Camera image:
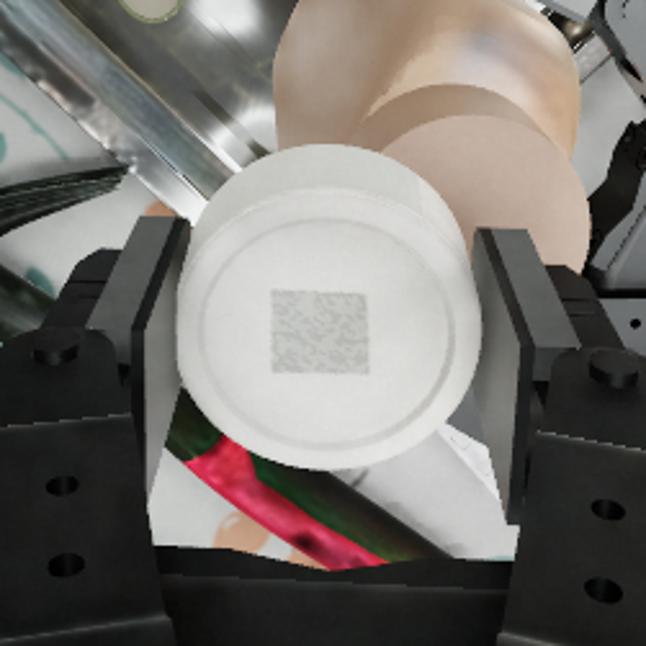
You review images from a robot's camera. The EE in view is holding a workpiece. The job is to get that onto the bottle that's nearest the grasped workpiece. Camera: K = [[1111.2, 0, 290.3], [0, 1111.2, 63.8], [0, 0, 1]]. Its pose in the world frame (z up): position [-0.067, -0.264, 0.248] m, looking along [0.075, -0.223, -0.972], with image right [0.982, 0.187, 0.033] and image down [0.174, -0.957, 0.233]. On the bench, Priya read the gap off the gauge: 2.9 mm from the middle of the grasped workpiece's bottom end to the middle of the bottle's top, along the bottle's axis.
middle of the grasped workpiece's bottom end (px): [326, 277]
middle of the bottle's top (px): [467, 235]
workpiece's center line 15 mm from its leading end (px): [325, 327]
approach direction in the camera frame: [-0.03, -0.23, 0.97]
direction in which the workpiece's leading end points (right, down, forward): [0.03, -0.25, 0.97]

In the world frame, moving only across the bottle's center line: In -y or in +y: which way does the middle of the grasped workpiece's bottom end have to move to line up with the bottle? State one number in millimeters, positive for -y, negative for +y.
-9.0

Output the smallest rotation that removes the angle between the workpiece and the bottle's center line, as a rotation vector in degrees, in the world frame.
[-2, 4, 0]

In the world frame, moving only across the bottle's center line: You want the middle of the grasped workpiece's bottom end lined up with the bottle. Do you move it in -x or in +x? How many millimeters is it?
+x, 19.7 mm

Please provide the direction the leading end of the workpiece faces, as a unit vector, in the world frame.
[0.06, 0.03, -1.00]

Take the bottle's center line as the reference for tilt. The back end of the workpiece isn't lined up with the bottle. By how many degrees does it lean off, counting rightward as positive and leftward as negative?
-4°

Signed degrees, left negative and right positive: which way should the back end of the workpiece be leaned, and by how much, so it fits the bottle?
+4°
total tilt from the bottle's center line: 4°
